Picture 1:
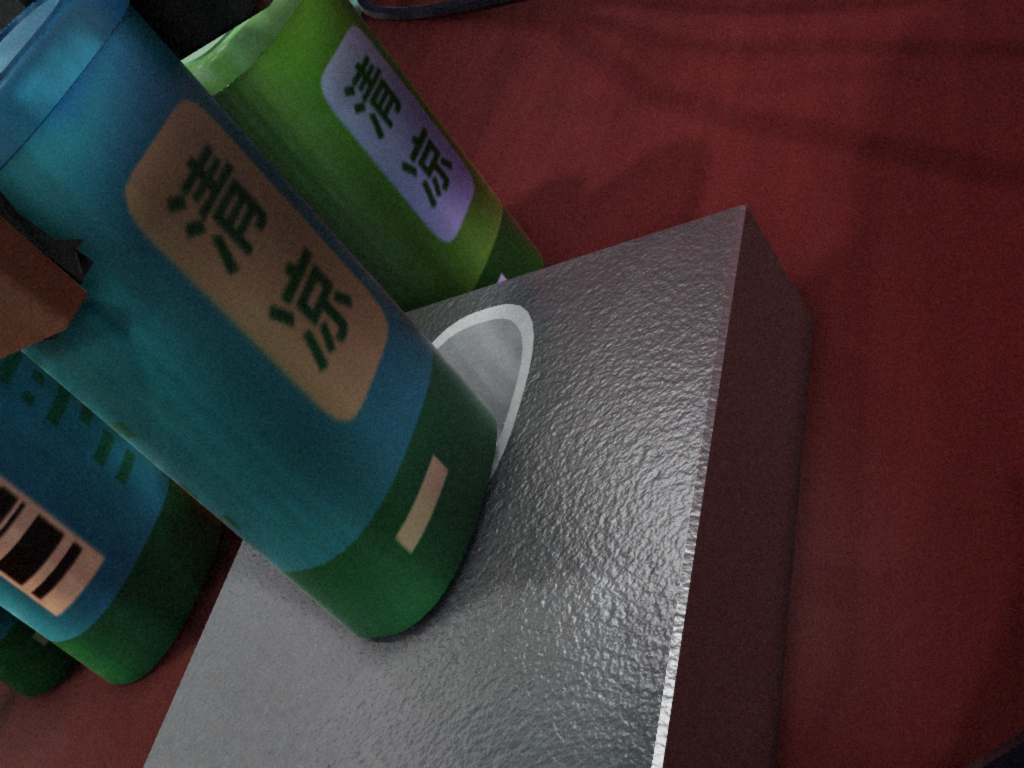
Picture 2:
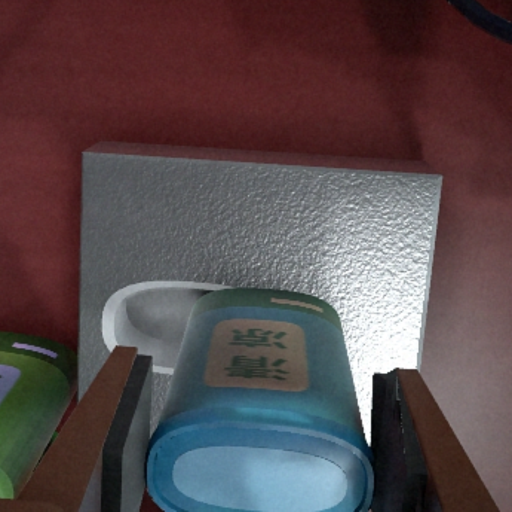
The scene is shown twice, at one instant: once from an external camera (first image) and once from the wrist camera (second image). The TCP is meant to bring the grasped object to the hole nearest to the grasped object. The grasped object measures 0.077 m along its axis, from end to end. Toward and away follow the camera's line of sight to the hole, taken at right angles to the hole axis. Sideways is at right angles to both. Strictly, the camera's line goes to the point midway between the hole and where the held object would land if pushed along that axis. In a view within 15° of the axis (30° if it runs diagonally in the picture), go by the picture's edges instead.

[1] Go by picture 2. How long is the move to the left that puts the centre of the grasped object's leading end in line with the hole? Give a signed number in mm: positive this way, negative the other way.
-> 19
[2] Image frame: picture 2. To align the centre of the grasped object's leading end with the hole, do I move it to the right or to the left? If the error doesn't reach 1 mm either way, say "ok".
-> Left
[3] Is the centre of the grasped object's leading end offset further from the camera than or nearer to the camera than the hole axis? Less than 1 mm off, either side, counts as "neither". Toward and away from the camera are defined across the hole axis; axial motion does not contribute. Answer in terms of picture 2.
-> Nearer
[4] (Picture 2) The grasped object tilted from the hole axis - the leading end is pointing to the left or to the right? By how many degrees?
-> 0°
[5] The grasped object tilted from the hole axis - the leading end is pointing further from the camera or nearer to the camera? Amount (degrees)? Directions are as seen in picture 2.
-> 1° nearer
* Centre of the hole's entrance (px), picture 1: [449, 418]
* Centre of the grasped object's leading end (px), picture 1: [422, 513]
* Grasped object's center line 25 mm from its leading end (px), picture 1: [305, 397]
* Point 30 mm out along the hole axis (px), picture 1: [325, 279]
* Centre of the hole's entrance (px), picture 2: [190, 329]
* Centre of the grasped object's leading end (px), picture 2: [264, 327]
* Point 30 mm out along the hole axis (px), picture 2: [178, 371]
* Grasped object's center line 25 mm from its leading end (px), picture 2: [263, 364]
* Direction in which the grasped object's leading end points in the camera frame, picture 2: [0.07, -0.25, 0.97]
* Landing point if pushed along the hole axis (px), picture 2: [264, 325]
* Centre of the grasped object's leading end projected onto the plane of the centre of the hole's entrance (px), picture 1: [429, 520]
